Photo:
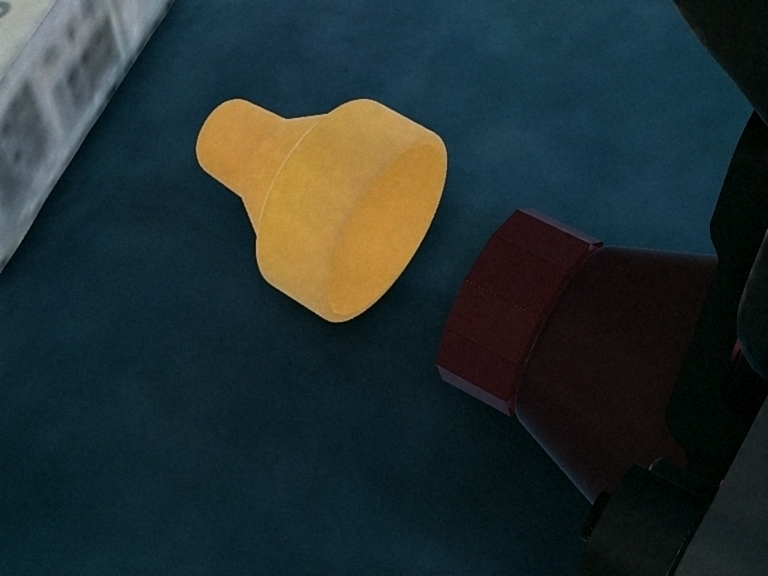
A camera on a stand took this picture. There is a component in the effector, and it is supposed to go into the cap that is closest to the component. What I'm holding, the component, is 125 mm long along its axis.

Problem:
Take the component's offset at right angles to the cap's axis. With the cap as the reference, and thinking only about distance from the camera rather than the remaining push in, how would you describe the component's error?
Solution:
Further from the camera than the target
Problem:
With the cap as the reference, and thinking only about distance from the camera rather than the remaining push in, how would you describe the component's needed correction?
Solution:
Closer to the camera
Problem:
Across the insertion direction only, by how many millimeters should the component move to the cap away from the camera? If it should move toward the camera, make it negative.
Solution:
-1.4 mm
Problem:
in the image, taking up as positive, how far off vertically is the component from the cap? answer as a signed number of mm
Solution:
-0.7 mm
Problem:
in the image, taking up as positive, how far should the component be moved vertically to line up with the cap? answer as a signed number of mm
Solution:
+0.7 mm
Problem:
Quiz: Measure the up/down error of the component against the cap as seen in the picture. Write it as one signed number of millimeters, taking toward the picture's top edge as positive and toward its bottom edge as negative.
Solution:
-0.7 mm
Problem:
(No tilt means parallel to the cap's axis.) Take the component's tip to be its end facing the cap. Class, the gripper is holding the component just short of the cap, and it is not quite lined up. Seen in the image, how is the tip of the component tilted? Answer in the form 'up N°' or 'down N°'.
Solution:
down 3.3°
